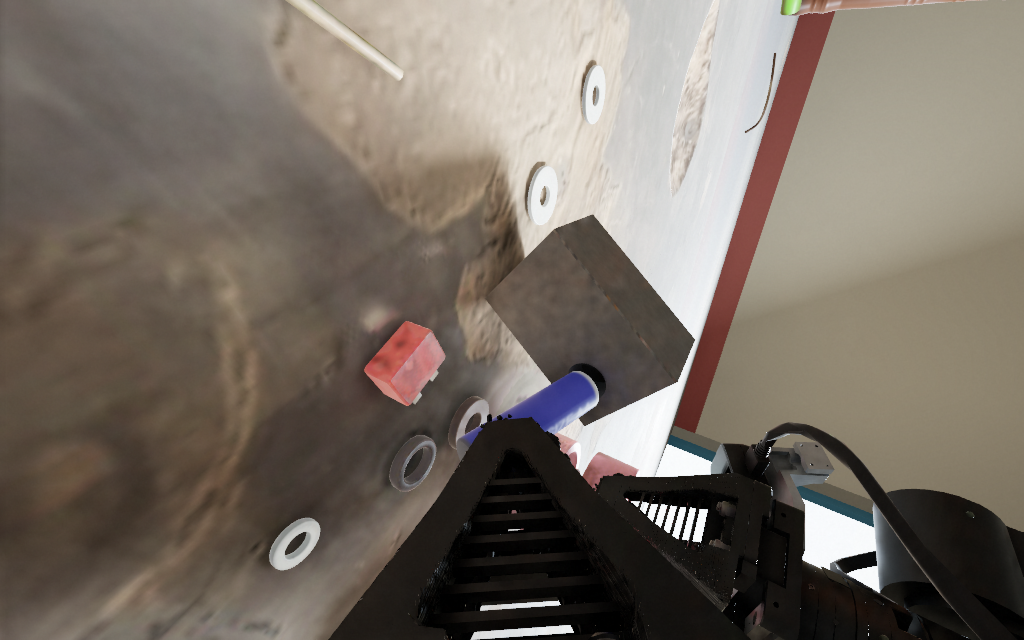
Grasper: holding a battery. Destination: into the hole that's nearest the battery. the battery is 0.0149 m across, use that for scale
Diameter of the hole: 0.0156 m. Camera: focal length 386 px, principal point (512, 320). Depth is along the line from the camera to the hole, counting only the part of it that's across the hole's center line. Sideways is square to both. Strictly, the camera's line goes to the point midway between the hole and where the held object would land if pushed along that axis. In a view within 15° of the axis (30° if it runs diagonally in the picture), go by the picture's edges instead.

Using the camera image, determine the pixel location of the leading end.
(586, 387)
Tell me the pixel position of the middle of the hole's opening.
(586, 381)
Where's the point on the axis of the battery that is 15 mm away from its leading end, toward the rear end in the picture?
(558, 404)
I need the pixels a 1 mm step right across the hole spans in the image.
2.7
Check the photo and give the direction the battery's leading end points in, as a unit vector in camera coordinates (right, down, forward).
[0.77, -0.33, 0.55]
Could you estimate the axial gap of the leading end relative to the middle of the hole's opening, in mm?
2.4
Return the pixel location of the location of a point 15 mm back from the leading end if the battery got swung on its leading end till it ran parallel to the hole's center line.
(569, 408)
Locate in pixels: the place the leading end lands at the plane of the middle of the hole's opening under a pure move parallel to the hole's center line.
(588, 383)
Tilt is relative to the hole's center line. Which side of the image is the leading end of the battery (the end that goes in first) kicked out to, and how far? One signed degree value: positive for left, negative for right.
-15°
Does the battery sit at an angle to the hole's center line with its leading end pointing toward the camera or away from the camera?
Toward
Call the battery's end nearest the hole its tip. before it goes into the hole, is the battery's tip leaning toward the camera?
yes
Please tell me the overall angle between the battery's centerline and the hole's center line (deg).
19
